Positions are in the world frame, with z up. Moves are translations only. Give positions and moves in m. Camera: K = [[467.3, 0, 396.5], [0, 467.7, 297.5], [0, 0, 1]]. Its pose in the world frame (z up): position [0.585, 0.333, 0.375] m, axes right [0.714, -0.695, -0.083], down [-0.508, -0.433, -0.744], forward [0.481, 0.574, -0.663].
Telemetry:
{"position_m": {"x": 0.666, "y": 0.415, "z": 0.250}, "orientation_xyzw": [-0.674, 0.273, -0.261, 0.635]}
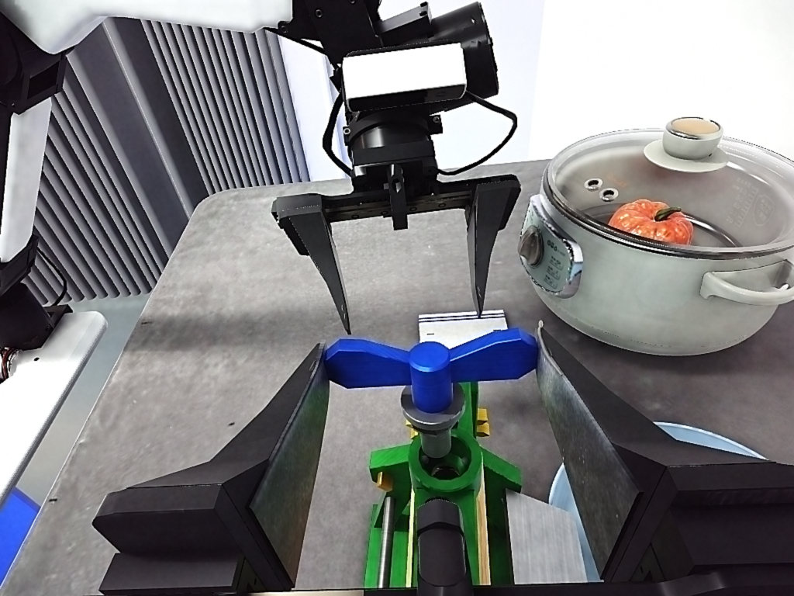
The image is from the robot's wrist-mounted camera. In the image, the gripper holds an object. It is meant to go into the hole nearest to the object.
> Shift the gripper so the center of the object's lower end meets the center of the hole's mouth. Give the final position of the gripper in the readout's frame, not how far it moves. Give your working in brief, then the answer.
Now at {"x": 0.666, "y": 0.415, "z": 0.250}
Move by {"x": 0.000, "y": -0.004, "z": -0.001}
x: 0.666 + 0.000 = 0.666
y: 0.415 - 0.004 = 0.411
z: 0.250 - 0.001 = 0.249
So: {"x": 0.666, "y": 0.411, "z": 0.249}
